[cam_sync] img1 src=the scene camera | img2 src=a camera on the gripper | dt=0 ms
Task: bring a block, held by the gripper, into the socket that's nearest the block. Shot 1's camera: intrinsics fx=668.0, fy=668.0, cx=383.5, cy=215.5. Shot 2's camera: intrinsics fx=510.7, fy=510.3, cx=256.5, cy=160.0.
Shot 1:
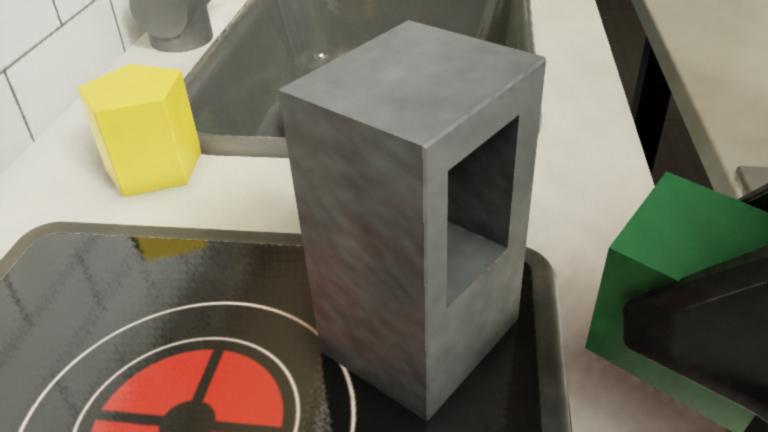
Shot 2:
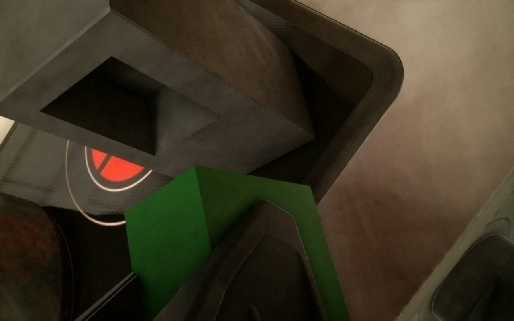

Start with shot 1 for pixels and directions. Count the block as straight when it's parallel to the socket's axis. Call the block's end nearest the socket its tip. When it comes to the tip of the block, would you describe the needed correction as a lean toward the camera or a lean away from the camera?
Away

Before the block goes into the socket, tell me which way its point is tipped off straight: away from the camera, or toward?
Toward

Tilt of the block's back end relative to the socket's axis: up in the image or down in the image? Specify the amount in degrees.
3° down

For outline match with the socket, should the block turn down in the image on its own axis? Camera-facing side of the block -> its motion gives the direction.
no

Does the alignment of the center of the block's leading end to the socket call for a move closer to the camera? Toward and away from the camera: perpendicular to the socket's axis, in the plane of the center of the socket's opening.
yes
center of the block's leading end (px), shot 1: (623, 264)
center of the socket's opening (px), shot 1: (481, 214)
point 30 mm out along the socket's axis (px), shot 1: (603, 267)
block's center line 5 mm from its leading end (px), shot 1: (644, 274)
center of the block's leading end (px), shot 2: (221, 199)
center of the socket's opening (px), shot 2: (136, 113)
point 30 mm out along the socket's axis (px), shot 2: (147, 215)
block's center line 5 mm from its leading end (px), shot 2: (226, 218)
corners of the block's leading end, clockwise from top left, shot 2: (124, 213), (194, 164), (310, 186), (241, 223)
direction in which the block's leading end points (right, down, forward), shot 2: [-0.23, -0.89, 0.40]
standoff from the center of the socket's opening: 29.4 mm
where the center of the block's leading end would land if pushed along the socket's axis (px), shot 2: (204, 101)
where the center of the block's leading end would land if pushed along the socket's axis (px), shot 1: (513, 217)

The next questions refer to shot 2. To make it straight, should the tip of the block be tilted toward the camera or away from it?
The tip should be tilted 3° away from the camera.

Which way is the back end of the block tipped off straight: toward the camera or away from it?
The back end is tipped away from the camera.
